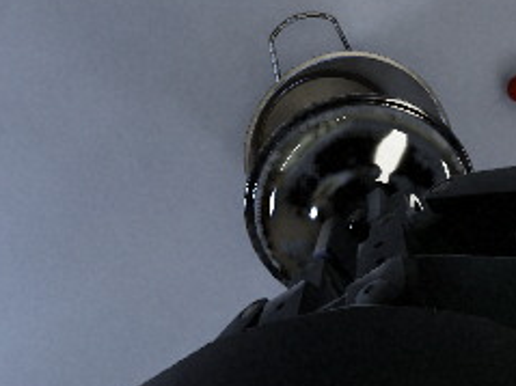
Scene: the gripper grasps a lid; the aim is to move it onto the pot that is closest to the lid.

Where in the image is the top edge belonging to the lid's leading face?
(364, 93)

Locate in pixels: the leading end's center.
(364, 209)

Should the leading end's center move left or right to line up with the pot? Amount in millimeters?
Right, 0.3 mm

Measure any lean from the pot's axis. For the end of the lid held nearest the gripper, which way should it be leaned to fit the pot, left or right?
right

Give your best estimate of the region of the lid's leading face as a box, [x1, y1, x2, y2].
[244, 93, 477, 309]

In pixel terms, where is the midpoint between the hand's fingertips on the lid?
(366, 223)

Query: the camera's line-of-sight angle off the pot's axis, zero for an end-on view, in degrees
13 deg

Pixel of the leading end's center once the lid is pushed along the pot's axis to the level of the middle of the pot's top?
(355, 201)

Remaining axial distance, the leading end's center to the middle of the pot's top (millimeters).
Unclear from nearly end-on: roughly 15 to 38 mm. A side view would help.

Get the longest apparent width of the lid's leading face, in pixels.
234 px

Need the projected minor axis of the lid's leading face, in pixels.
214 px

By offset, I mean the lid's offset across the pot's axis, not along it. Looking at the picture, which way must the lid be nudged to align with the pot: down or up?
Up

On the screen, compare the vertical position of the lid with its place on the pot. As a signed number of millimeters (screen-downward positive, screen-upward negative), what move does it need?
-18.4 mm

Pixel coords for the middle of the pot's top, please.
(355, 160)

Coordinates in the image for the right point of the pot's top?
(455, 157)

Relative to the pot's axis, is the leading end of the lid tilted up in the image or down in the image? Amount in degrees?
Up, 11 deg
